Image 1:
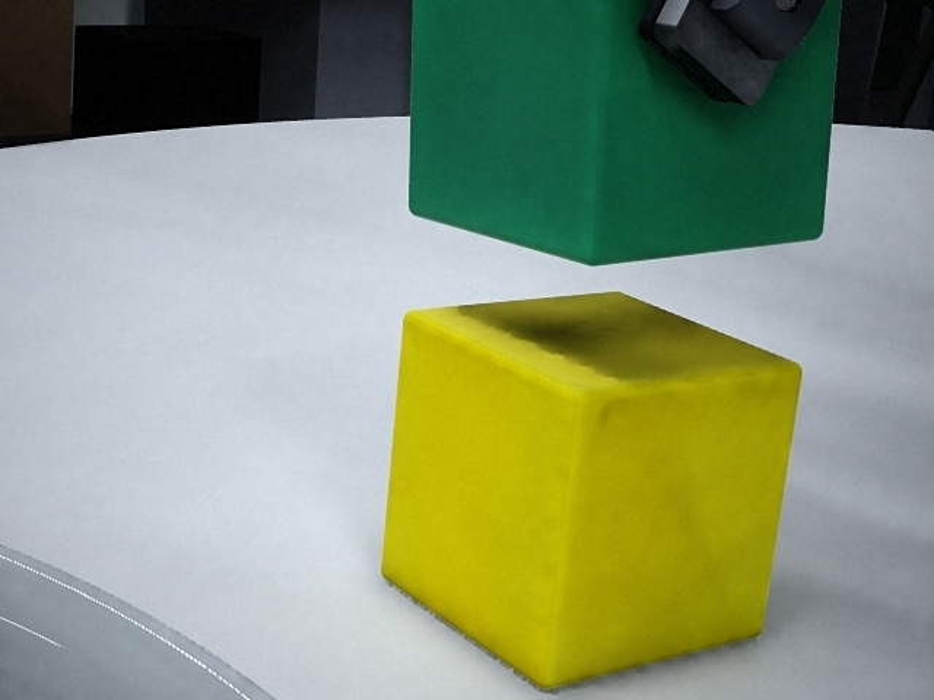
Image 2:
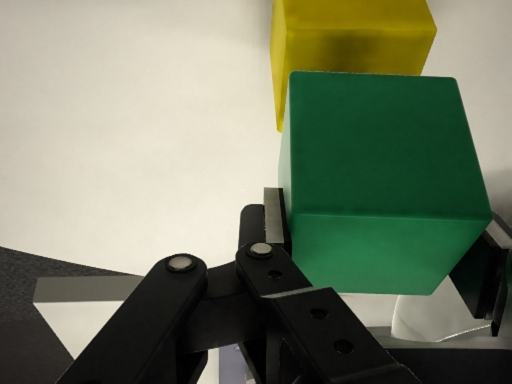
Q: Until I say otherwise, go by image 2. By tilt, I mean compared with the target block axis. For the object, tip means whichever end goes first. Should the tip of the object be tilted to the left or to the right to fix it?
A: The tip should be tilted to the left.

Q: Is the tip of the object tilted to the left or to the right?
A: The tip is tilted to the right.

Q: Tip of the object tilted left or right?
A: Right
